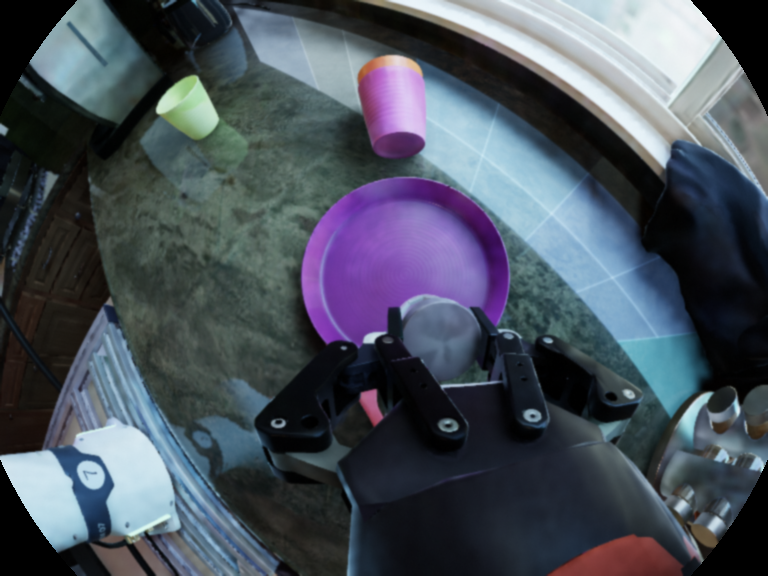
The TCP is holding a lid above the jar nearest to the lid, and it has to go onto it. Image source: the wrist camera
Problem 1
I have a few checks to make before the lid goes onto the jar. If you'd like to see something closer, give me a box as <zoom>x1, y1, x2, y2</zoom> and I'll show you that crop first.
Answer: <zoom>360, 250, 510, 400</zoom>
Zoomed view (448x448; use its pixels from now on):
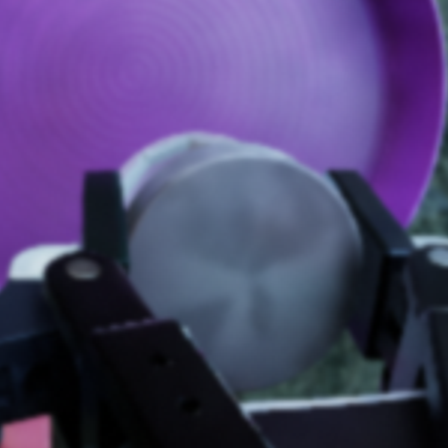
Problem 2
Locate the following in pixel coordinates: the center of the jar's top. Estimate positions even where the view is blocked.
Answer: [202, 227]
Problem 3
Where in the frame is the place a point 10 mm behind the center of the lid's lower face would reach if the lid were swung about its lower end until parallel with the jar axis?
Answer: [235, 254]
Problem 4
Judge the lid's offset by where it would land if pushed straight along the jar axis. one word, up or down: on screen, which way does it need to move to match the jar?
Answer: up
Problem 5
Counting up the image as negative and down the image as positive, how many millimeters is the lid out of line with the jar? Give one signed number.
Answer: +6.1 mm
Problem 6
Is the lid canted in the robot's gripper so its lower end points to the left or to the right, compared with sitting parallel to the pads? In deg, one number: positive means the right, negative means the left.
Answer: 0
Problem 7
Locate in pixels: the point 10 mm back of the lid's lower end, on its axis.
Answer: [239, 270]
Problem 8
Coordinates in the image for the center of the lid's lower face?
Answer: [230, 256]
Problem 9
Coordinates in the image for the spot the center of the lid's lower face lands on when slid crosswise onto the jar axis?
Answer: [204, 224]
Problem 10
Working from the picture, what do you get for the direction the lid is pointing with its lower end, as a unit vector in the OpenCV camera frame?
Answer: [0.00, -0.09, 1.00]
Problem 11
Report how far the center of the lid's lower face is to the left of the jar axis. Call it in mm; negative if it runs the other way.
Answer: -4.6
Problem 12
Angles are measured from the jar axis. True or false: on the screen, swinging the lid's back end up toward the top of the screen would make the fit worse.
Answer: False
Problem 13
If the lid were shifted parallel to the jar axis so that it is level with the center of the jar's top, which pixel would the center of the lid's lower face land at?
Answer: [226, 258]
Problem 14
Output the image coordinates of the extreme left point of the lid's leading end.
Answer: [114, 260]
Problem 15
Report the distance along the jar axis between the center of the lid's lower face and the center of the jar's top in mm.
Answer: Hard to tell from nearly end-on: about 5 to 23 mm. A look from the side would settle it.
